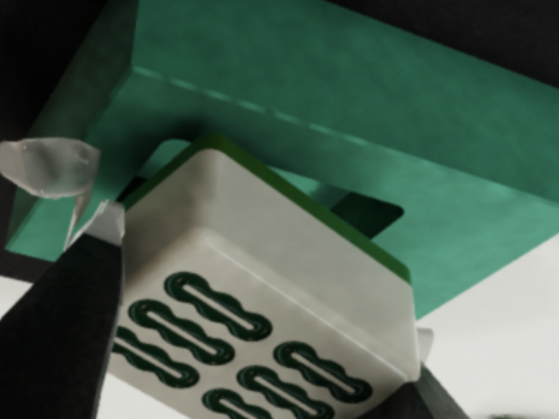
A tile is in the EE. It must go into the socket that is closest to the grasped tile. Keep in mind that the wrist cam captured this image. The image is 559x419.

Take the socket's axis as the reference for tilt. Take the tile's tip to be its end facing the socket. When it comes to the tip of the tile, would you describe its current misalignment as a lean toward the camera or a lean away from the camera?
Away
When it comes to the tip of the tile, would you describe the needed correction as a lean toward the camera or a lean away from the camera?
Toward
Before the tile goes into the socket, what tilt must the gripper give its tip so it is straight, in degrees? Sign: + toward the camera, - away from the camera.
+16°
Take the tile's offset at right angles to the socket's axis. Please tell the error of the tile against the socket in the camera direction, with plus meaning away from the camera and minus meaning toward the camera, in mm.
-7.4 mm
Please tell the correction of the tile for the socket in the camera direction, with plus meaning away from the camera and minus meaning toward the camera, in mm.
+7.4 mm
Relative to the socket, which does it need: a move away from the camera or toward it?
away
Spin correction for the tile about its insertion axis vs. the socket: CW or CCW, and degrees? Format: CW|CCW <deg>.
CCW 14
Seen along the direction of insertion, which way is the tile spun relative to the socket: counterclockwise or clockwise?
It's spun clockwise.
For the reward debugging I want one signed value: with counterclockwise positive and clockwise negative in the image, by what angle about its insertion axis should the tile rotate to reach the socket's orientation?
14°
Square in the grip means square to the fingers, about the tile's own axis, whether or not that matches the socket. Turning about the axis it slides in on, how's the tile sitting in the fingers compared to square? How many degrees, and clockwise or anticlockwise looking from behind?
13 degrees clockwise
